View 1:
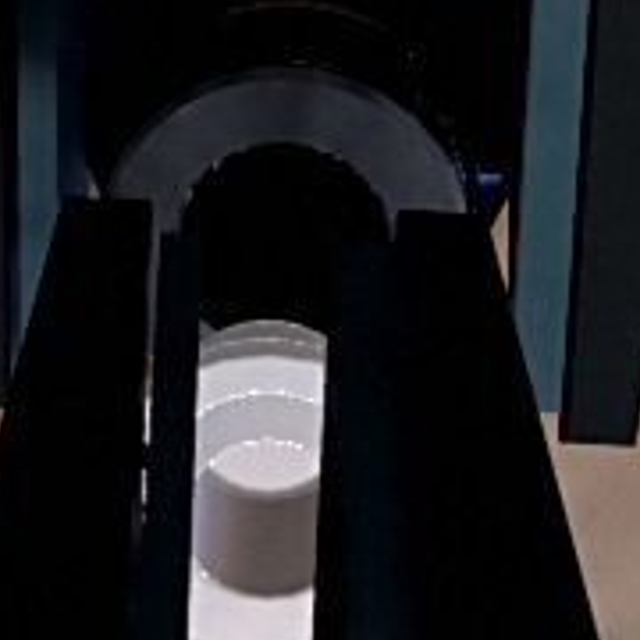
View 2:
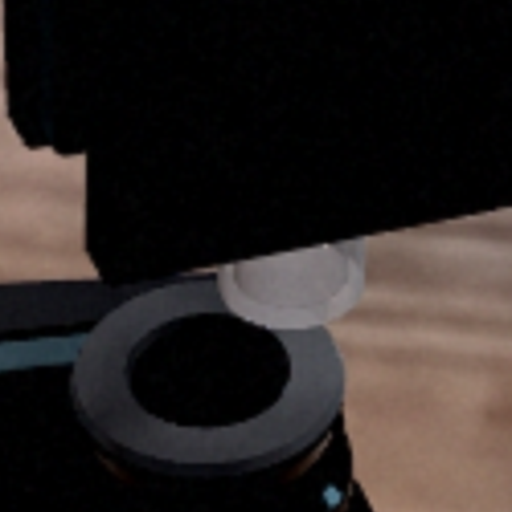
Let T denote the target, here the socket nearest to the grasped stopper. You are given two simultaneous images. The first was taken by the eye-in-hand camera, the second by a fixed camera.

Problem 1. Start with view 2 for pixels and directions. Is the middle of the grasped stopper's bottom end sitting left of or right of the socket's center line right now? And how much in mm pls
6.0 mm right

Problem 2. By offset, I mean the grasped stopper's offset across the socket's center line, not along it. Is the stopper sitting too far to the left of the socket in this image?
No

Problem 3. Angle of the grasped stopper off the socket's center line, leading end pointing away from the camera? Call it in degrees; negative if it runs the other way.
-3.2

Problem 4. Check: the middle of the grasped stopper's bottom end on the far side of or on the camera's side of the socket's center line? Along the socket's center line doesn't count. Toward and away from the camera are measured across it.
Far side

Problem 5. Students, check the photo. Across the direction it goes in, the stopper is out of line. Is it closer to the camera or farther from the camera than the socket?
Farther
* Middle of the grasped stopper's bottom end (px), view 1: (268, 410)
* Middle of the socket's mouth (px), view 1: (283, 248)
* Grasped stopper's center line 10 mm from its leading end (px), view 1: (267, 498)
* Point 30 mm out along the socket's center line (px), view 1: (247, 498)
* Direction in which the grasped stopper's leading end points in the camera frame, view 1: [0.03, -0.28, 0.96]
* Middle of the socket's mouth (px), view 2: (207, 370)
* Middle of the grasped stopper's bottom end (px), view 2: (291, 284)
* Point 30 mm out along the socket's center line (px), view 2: (189, 32)
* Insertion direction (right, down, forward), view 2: [-0.01, 0.69, 0.72]
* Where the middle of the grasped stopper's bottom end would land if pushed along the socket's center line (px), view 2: (293, 347)
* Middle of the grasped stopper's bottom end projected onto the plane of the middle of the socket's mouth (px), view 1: (274, 362)
